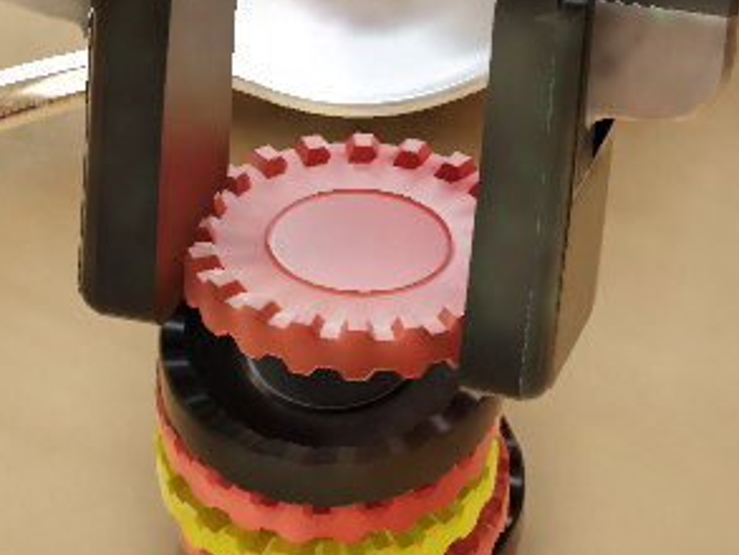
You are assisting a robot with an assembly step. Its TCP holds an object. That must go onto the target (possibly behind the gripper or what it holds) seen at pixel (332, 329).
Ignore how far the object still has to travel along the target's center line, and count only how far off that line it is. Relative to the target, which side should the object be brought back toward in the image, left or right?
Left
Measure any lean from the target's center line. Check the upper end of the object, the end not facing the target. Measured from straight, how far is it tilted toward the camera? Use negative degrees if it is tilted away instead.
-14°
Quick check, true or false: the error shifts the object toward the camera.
True
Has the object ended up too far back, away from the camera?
No
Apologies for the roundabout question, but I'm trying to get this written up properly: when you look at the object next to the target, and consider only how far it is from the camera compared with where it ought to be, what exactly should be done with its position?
Move it farther from the camera
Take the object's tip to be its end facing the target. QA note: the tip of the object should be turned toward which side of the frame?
Right
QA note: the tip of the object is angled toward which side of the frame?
Left
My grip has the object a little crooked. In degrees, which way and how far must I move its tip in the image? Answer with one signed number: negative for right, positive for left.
-3°
